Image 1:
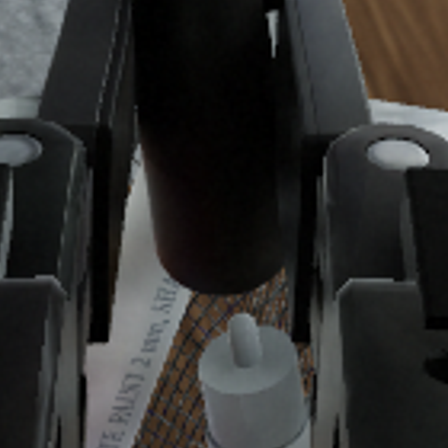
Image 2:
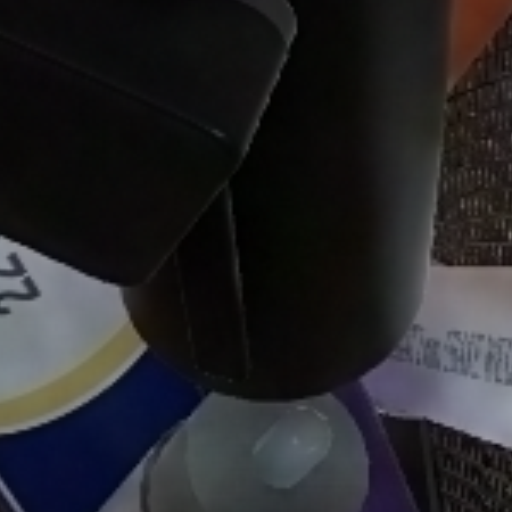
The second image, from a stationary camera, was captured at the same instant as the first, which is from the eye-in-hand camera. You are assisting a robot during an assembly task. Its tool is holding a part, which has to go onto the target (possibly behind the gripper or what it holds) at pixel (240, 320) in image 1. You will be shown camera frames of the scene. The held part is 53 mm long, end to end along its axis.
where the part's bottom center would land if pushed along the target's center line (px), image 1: (242, 334)
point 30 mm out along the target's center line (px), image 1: (217, 182)
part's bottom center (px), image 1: (226, 234)
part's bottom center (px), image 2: (274, 261)
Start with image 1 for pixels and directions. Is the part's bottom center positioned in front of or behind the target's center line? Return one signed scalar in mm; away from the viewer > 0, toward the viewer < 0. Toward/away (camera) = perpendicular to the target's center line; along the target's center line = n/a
-2
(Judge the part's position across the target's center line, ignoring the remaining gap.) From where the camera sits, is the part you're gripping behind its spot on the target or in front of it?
In front
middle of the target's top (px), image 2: (303, 426)
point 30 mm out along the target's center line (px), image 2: (309, 199)
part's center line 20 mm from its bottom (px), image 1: (212, 129)
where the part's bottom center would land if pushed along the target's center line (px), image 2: (274, 420)
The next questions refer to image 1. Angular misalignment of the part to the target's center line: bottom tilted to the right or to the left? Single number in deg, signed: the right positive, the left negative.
-1
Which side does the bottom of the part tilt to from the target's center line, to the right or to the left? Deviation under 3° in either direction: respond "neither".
neither
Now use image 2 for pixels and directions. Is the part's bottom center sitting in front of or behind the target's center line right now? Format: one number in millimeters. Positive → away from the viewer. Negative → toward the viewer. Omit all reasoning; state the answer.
0
